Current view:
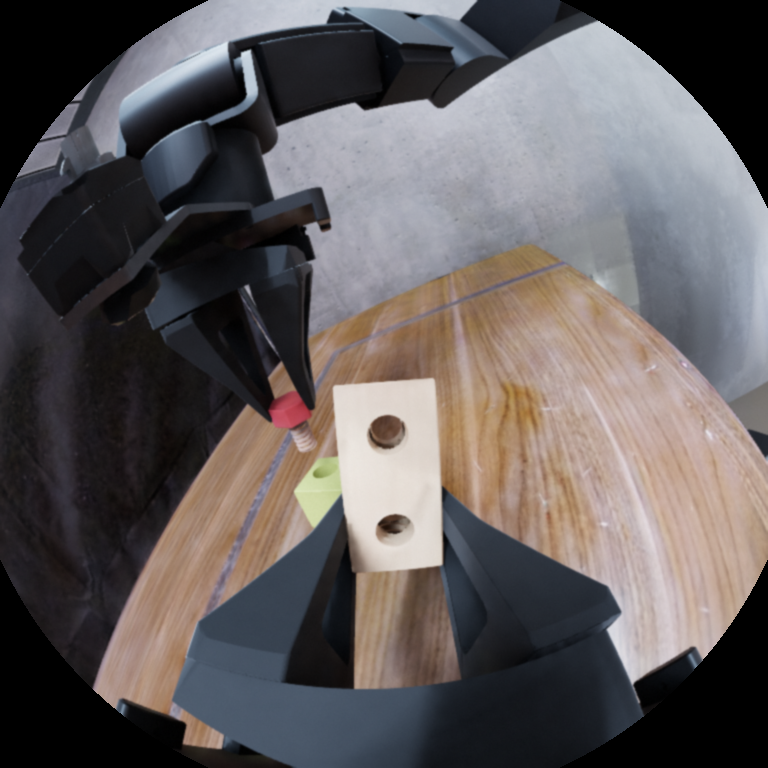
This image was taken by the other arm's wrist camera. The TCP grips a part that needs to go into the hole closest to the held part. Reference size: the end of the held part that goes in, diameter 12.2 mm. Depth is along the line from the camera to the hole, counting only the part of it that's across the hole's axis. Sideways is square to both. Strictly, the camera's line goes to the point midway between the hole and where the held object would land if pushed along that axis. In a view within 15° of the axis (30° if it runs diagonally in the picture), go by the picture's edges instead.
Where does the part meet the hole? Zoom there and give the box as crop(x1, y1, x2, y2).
crop(260, 380, 380, 500)
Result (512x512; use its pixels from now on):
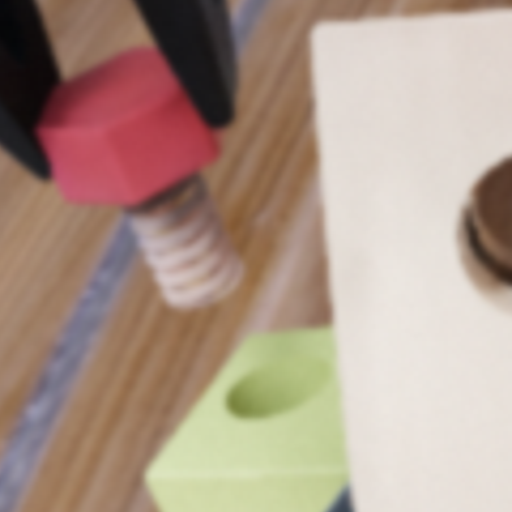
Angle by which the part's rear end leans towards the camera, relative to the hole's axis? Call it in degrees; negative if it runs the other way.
7.8
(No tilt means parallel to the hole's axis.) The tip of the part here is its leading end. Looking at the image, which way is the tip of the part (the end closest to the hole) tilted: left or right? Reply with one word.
right
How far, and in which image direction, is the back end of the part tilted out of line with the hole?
2.2° to the left
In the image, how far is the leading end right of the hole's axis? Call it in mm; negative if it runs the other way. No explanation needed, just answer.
-3.9
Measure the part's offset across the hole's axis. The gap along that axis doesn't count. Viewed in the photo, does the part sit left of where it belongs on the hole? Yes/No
Yes
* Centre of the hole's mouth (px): (277, 386)
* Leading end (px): (206, 287)
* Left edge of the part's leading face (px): (167, 303)
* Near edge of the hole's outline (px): (288, 410)
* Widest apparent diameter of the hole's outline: 111 px
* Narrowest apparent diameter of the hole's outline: 51 px
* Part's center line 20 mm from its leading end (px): (153, 169)
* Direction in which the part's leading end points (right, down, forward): [0.25, 0.89, 0.39]
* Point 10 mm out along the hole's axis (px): (253, 329)
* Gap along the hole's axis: 18.6 mm
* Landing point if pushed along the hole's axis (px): (252, 394)
